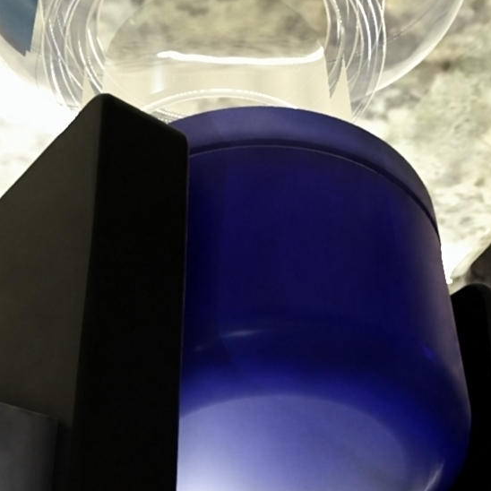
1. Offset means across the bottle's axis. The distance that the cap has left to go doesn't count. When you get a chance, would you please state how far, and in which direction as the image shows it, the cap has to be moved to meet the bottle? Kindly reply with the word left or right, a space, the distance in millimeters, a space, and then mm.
left 2.6 mm

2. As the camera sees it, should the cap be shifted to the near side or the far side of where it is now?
the far side
